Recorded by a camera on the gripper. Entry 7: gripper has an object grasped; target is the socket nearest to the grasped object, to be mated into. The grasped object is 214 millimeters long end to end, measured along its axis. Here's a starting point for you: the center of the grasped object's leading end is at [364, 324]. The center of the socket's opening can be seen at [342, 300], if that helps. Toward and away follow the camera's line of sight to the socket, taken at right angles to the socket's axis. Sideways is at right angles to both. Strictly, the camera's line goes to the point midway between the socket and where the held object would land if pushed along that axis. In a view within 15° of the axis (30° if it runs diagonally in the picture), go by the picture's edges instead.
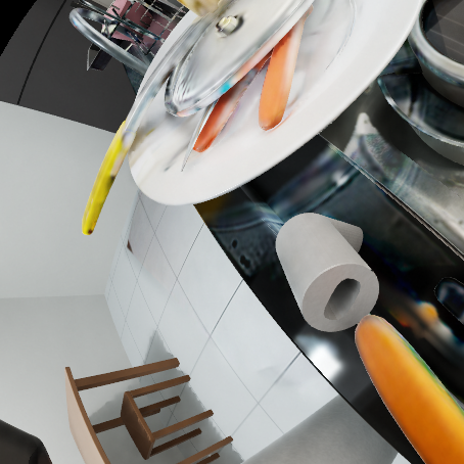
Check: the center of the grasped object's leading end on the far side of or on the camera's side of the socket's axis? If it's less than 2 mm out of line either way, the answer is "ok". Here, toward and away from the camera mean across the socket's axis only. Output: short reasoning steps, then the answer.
Leading end at [364, 324], socket at [342, 300]
Gap along the axis ≈ 10.2 mm
Pushed straight in, it lands at [352, 306]
Its miss has a component of 11.2 px away from the camera
Scale that way ≈ 2.01 px/mm
Offset = 11.2 / 2.01 = 5.6 mm
So: far side

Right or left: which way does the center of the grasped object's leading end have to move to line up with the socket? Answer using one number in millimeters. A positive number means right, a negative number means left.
-1.9

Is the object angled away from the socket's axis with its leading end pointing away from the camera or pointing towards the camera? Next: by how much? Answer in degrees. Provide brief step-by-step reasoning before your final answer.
If it were straight, the object would be seen about 49° from end-on
It's seen about 48° from end-on
Its rear end leans 49 - 48 = 1° towards the camera, so its leading end points away from the camera
So: away, 1 degree

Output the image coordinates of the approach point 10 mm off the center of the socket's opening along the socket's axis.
[353, 317]

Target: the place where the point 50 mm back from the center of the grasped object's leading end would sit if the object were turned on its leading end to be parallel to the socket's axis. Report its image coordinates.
[451, 444]
